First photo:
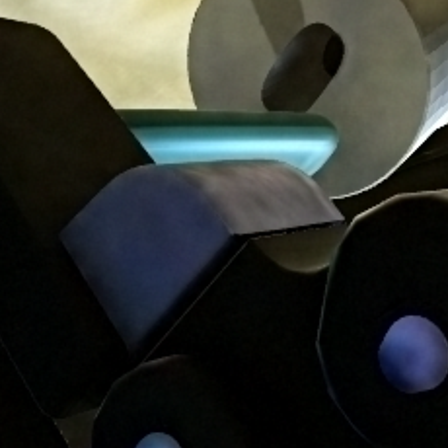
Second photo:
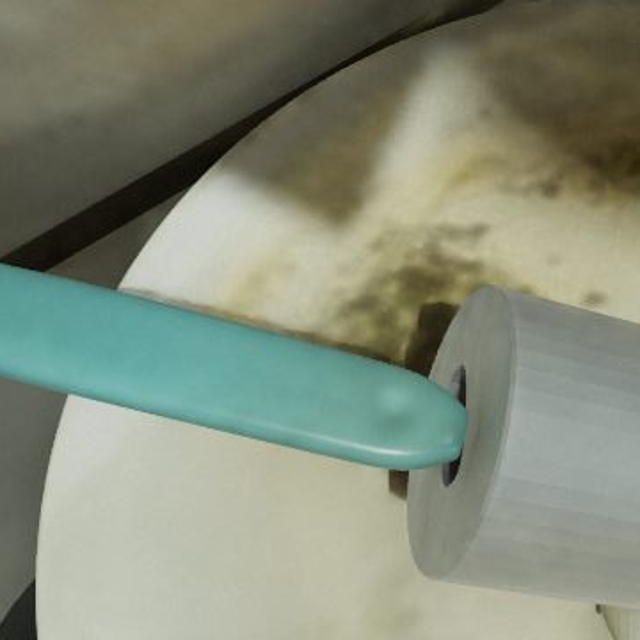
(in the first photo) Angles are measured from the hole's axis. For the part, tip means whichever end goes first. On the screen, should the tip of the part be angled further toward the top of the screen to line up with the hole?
Yes
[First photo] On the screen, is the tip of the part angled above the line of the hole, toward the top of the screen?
No
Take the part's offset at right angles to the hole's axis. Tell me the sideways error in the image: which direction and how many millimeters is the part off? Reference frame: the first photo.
Right, 5 mm
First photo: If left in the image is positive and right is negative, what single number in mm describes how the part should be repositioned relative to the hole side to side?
+5 mm
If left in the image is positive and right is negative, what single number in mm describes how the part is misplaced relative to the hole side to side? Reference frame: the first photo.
-5 mm
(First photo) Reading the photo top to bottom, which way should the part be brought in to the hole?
Toward the top
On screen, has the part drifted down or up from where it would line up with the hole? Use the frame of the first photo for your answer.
Down
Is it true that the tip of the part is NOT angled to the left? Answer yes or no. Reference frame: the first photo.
yes
